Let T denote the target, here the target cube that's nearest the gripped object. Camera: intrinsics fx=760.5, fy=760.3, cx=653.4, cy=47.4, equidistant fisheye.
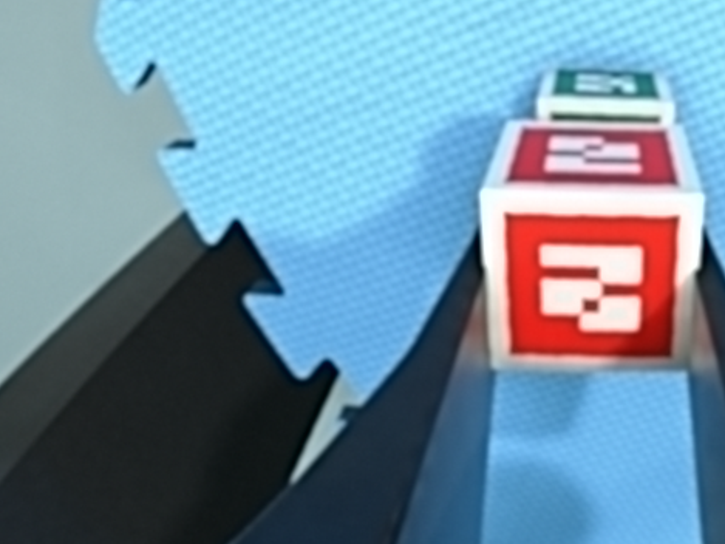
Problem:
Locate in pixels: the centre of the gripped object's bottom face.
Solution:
[593, 202]

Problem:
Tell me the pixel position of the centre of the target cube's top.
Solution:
[603, 165]

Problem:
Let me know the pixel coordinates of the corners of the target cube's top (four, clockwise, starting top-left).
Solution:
[536, 98], [675, 103], [666, 227], [535, 223]

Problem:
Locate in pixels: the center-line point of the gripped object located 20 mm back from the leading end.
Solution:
[591, 251]

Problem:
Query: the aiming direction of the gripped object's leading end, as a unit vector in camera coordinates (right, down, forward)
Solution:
[-0.06, -0.23, 0.97]

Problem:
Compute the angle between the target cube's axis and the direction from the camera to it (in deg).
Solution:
22

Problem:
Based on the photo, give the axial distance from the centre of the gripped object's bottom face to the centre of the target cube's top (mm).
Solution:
38.4

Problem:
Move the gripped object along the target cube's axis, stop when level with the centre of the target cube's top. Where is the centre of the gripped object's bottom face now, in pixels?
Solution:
[594, 136]

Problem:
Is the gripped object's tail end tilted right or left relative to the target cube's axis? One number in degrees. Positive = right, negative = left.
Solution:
0

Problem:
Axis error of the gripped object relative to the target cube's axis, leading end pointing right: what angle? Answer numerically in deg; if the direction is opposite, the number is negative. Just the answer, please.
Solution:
0

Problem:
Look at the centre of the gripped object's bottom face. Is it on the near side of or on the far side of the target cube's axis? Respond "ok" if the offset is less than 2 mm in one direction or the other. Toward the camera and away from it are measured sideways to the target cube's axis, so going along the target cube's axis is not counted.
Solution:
near side

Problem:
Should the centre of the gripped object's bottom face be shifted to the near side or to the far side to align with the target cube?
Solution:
far side
